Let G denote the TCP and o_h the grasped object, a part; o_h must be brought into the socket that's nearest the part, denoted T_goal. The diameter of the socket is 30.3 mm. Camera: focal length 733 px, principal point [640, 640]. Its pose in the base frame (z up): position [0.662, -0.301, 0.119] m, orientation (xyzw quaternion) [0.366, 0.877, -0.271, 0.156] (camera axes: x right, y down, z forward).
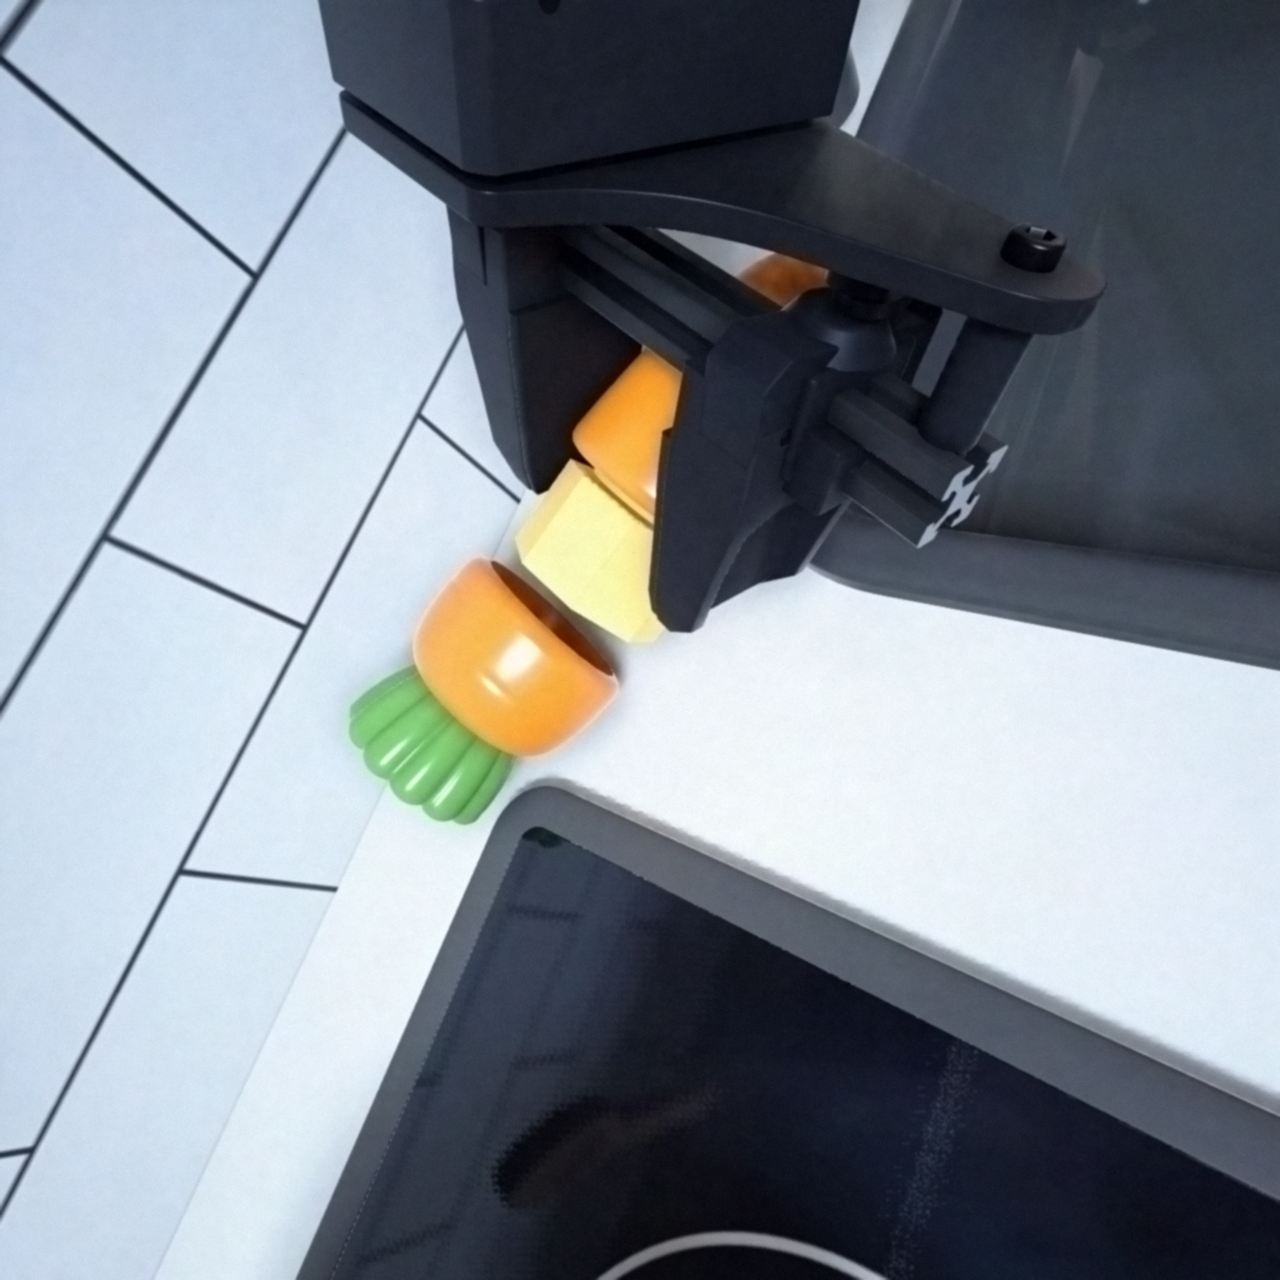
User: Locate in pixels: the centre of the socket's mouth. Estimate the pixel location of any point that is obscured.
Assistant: [553, 618]

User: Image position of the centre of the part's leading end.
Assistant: [584, 590]

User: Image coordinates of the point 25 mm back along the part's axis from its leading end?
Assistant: [667, 480]

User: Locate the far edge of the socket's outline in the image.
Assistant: [559, 612]

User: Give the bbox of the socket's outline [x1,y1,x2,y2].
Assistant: [491, 561, 613, 676]

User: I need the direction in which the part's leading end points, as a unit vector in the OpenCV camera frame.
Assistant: [-0.60, 0.76, 0.24]

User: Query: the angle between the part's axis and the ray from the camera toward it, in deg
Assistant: 76

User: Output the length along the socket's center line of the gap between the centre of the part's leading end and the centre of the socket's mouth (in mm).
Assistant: 7.8

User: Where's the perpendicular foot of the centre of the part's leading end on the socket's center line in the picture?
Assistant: [582, 588]

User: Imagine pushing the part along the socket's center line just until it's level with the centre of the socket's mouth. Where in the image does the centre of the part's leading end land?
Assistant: [555, 621]

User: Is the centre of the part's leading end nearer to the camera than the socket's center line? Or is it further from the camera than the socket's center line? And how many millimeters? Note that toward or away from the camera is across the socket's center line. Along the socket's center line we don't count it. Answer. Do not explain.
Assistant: 0.4 mm nearer

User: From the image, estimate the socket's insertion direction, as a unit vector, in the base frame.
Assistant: [1.00, 0.00, 0.02]

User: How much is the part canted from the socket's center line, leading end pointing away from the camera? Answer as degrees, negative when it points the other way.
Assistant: +10

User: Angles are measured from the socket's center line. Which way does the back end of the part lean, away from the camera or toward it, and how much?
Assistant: Toward the camera, 10 degrees.

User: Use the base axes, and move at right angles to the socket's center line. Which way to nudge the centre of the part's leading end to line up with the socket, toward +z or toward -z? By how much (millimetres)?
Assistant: 0.1 mm +z

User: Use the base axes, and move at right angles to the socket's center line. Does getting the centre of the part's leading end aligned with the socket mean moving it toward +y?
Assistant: no

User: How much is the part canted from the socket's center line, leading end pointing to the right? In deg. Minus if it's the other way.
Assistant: +7

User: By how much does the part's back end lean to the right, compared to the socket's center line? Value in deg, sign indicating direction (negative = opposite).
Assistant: -7

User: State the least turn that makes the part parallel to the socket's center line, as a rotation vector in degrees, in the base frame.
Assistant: [0, -12, 2]

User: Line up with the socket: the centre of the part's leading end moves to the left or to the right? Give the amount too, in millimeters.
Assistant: 0.6 mm left
